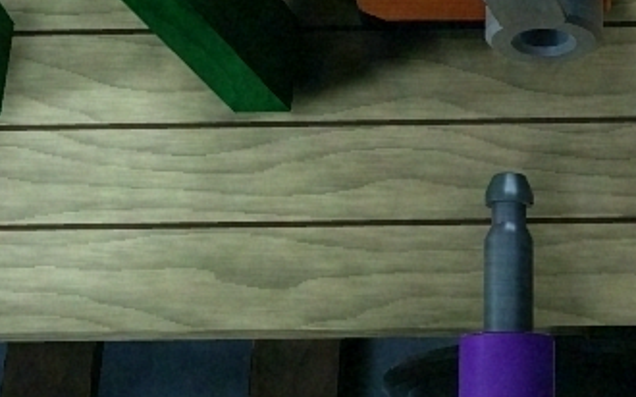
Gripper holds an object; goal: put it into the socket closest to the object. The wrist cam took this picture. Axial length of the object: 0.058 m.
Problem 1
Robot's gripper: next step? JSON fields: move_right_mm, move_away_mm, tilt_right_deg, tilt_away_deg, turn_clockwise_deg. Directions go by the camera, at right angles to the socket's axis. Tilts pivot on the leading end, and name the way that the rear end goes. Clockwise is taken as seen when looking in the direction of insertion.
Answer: {"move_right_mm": 4.1, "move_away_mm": 0.3, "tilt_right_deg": 0, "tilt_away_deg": -6, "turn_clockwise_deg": 0}
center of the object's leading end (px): [509, 175]
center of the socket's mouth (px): [543, 42]
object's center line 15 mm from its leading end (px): [508, 297]
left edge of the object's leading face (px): [487, 175]
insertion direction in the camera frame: [-0.01, -0.94, 0.34]
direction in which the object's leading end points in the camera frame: [-0.01, -0.97, 0.24]
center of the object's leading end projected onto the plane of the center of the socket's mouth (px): [511, 40]
